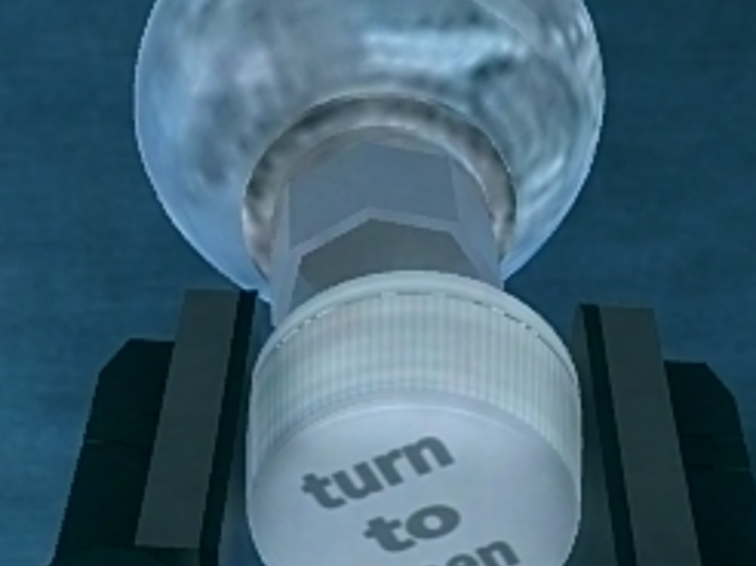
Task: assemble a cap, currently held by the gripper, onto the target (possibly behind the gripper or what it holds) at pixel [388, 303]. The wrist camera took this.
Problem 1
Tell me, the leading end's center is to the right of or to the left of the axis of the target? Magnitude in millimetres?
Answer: Right, 1.5 mm
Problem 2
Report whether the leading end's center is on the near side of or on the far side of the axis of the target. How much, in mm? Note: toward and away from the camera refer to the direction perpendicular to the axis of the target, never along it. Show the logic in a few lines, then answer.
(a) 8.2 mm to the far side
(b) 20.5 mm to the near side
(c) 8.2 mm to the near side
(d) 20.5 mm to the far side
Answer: Leading end at (413, 404), target at (388, 303)
Gap along the axis ≈ 28.4 mm
Pushed straight on, it lands at (396, 239)
Its miss has a component of 63.1 px to the near side
Scale that way ≈ 7.65 px/mm
Offset = 63.1 / 7.65 = 8.2 mm
Answer: c
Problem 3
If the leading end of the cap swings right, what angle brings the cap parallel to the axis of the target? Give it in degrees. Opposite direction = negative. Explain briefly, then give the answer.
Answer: Leading end at (413, 404)
10 mm back along its center line: (413, 474)
If it were straight, that would be at (421, 473)
The difference has a component of 8.1 px left
At about 11.14 px/mm, that's 8.1 / 11.14 = 0.7 mm
Its tail end leans asin(0.7 / 10) = 4° that way, so its leading end points right
Answer: -4
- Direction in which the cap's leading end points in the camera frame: [0.04, -0.60, 0.80]
